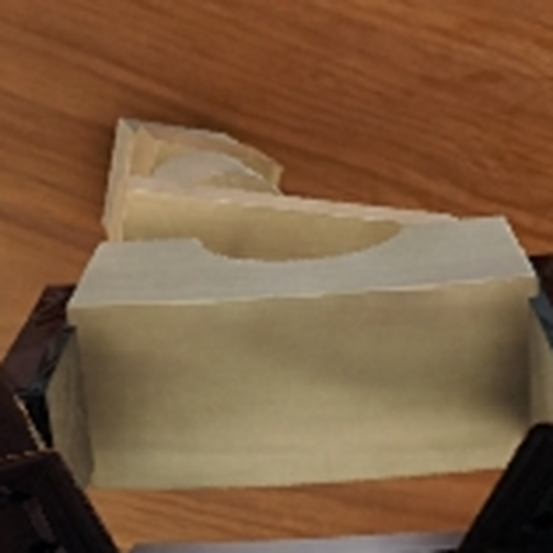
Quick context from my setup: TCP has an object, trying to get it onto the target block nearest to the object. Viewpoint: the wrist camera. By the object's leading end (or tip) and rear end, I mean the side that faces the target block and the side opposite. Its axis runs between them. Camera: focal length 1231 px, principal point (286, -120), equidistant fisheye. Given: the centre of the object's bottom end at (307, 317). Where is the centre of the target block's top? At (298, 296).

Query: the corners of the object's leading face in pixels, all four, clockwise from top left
(98, 240), (504, 213), (509, 382), (118, 407)

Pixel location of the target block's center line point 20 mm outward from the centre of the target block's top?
(334, 331)

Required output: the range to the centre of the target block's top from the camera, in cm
20.2 cm

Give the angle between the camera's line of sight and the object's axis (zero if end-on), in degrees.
21 degrees

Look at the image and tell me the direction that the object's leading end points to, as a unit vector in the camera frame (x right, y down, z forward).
[0.01, -0.02, 1.00]

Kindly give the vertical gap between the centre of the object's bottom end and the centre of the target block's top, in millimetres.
11.6 mm

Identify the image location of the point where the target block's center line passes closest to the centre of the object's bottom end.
(318, 315)

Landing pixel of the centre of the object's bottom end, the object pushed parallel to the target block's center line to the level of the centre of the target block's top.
(288, 297)

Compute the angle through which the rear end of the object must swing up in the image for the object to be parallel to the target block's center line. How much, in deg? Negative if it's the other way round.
5

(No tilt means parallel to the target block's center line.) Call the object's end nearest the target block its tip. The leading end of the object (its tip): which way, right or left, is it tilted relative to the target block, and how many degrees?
Right, 15°

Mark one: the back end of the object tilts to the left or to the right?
left

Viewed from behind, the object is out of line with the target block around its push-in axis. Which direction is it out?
Counterclockwise

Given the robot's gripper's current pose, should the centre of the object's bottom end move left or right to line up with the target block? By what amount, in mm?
Right, 1.7 mm

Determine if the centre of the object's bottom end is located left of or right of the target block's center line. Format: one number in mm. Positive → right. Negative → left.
-1.7

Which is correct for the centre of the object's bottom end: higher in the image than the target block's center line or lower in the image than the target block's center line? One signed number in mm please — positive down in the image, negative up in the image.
0.1
